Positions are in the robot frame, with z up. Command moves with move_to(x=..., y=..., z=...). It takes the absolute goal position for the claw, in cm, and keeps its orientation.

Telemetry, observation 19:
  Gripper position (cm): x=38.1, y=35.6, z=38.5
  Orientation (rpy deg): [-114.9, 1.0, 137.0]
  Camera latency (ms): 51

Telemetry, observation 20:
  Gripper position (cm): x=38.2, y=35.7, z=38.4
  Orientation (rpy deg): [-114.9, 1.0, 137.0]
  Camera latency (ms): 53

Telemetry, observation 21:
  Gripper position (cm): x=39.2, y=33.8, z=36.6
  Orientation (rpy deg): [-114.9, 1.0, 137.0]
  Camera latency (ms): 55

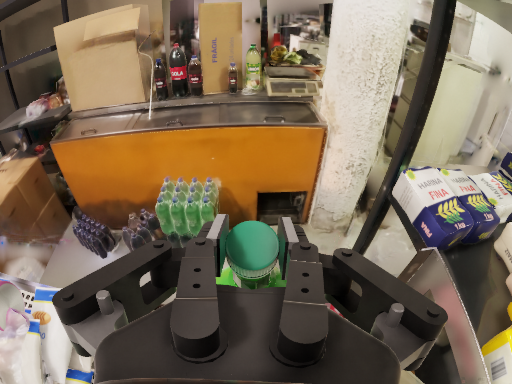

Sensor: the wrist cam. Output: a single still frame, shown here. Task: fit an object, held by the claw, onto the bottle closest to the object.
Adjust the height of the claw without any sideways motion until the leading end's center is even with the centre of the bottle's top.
move_to(x=39.2, y=33.8, z=35.3)

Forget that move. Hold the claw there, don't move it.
move_to(x=39.2, y=33.8, z=36.6)
